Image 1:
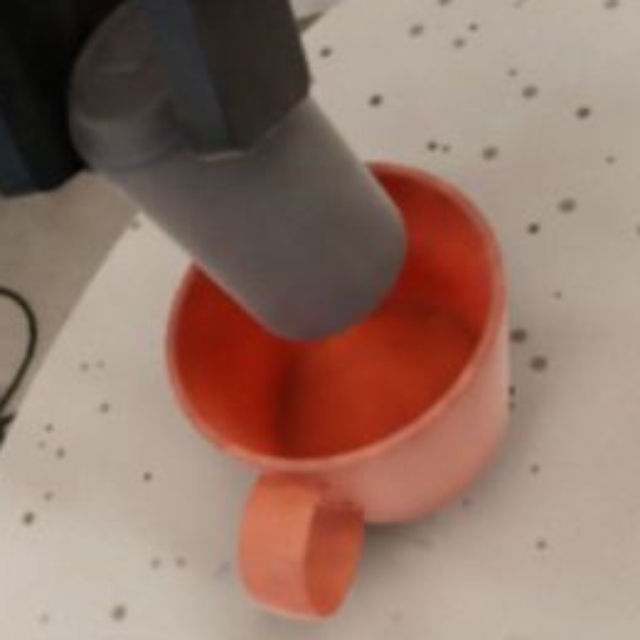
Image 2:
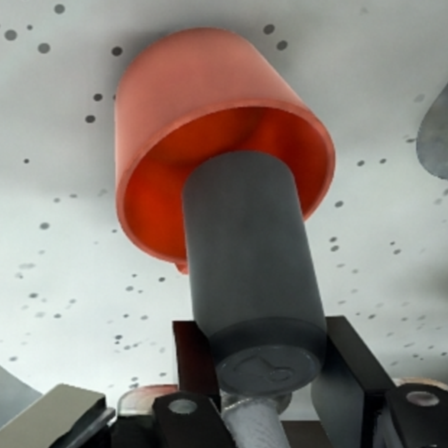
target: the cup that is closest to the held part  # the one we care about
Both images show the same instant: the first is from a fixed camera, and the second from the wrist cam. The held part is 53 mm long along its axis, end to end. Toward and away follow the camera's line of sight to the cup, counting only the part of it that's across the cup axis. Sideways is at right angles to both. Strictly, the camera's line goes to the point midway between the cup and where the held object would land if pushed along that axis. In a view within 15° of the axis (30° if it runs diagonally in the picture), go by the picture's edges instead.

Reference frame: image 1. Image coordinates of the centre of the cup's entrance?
[323, 306]
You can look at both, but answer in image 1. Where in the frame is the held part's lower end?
[331, 269]
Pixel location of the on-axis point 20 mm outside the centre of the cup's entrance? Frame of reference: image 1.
[280, 237]
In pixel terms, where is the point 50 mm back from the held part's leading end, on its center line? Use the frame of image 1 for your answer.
[151, 71]
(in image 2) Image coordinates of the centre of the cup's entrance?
[226, 192]
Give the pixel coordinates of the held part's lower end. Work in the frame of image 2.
[236, 186]
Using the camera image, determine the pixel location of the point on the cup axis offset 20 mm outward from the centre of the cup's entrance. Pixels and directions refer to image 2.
[248, 250]
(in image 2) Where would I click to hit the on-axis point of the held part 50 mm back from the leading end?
[264, 359]
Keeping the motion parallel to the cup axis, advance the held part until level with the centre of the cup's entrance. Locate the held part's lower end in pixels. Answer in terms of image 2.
[233, 177]
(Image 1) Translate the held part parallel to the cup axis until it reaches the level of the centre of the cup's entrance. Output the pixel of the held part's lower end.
[337, 280]
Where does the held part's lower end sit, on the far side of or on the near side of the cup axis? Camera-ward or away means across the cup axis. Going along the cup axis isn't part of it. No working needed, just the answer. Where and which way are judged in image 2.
Near side
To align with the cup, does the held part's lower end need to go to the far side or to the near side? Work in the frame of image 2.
Far side
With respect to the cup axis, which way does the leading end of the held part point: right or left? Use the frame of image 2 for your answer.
Right
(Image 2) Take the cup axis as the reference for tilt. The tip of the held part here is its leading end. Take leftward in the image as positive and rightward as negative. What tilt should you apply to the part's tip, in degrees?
9°
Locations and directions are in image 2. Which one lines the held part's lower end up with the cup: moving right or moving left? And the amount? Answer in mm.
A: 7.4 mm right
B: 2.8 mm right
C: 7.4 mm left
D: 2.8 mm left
D
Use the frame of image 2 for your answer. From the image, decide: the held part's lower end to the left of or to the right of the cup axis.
Right
